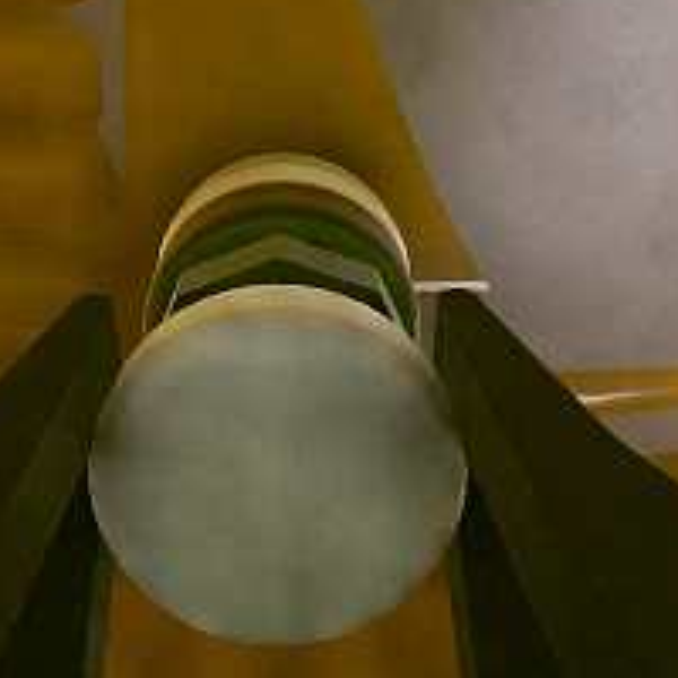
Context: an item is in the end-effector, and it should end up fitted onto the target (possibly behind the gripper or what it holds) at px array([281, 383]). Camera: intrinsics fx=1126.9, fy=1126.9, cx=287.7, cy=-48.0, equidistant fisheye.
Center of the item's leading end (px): [278, 453]
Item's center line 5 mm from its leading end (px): [277, 473]
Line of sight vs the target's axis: 29°
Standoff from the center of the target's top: 9.7 mm
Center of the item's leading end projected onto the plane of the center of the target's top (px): [279, 402]
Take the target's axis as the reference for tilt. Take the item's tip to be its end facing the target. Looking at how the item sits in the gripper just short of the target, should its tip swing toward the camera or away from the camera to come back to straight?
Its tip should swing 12° toward the camera.
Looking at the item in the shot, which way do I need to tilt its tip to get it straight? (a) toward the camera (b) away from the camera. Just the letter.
a
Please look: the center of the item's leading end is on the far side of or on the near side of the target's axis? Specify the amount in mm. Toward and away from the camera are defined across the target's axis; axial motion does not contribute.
2.3 mm to the far side
